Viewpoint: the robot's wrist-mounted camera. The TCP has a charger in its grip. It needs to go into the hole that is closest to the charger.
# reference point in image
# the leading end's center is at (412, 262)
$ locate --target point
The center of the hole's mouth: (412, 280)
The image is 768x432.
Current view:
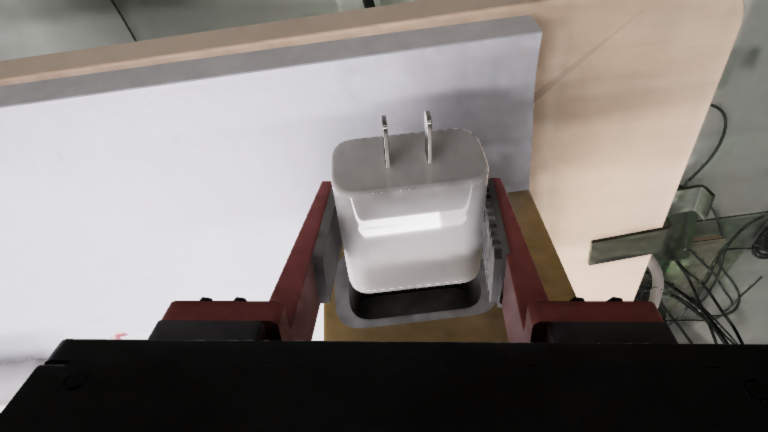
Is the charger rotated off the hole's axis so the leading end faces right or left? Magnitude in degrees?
Left, 1 degree
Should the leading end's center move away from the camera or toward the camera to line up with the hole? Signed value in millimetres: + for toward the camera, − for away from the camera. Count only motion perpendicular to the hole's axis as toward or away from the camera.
-4
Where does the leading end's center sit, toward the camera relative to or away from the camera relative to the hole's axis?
Toward
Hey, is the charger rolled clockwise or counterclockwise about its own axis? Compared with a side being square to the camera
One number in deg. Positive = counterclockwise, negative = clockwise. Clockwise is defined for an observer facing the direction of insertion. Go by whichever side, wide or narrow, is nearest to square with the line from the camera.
5
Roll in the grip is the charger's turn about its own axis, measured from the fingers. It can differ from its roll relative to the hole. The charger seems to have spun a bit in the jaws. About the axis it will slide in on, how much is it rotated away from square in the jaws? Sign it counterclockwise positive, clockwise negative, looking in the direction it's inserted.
8°
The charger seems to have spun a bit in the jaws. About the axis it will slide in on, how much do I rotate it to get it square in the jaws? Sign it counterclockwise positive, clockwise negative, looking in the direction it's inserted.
-8°
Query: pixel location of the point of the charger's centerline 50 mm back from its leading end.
(407, 154)
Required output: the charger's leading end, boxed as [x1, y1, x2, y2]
[348, 229, 482, 298]
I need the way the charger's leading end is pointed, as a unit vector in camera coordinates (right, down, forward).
[0.07, 0.72, 0.69]
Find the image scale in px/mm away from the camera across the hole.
2.0
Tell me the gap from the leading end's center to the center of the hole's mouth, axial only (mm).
15 mm
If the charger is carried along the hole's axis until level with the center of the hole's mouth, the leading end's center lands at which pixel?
(413, 287)
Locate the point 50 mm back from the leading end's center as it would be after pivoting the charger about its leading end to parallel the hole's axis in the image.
(405, 155)
